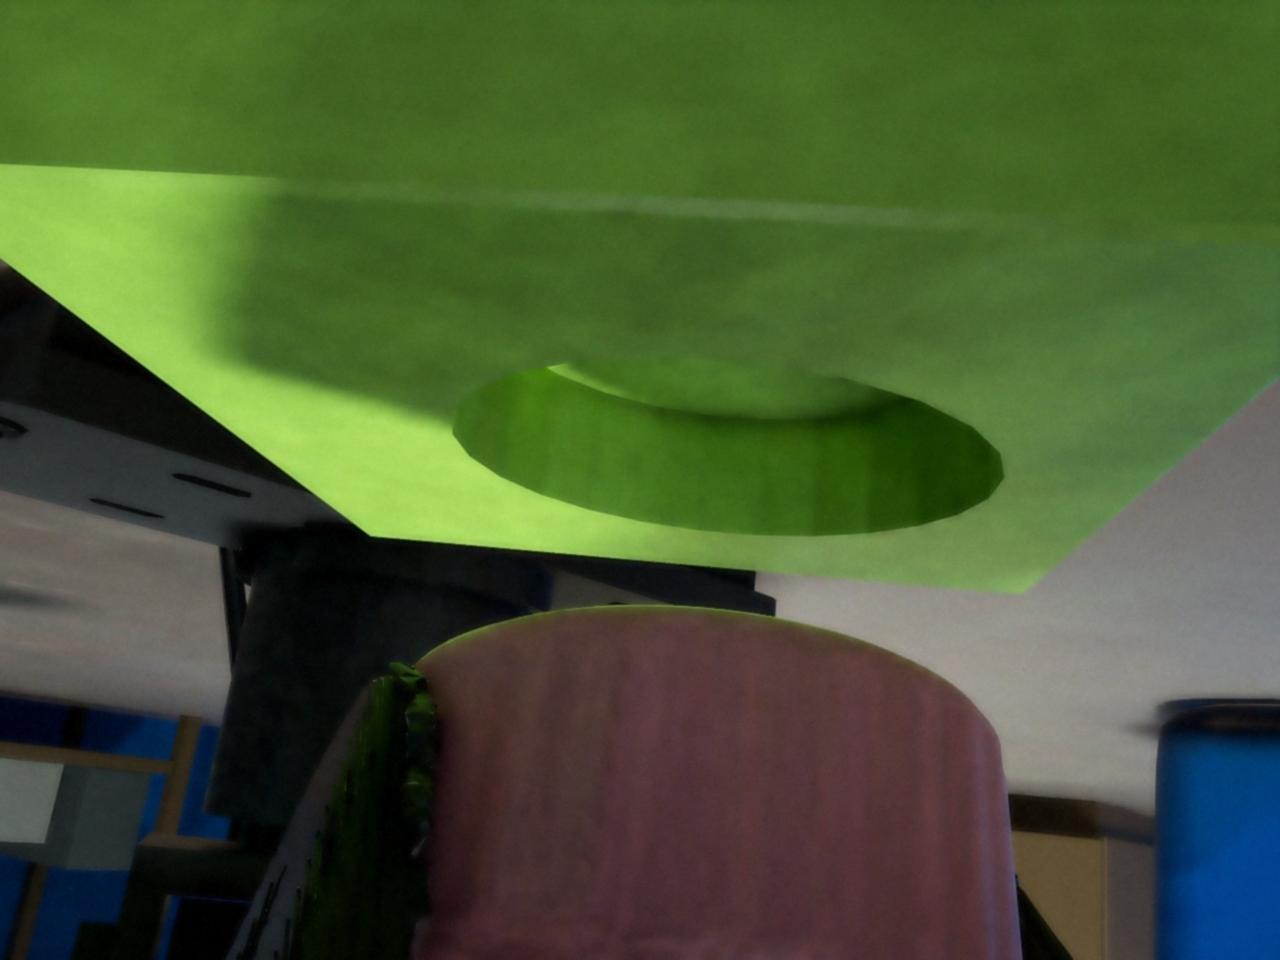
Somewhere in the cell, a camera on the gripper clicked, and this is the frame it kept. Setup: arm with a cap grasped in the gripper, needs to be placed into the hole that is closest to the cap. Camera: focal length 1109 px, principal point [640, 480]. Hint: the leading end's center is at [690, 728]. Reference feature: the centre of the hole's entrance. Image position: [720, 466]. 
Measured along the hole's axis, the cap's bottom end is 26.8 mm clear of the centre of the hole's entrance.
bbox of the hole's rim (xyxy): [452, 357, 1004, 536]
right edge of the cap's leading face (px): [982, 754]
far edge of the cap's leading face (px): [684, 815]
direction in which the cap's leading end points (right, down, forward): [0.09, -0.83, 0.55]
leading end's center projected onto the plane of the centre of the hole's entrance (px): [718, 449]

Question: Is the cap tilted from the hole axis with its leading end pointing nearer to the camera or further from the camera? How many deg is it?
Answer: 17 degrees further

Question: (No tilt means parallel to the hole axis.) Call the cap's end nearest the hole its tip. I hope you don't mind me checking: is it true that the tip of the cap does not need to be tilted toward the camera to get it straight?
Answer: No

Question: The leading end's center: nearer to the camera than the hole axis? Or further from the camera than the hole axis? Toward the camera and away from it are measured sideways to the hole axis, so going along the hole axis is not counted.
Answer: nearer

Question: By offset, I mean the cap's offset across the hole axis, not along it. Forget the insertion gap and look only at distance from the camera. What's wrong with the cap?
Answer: Too close to the camera.

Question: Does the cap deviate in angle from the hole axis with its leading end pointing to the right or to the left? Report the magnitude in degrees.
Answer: 1 degree left
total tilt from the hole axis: 17 degrees
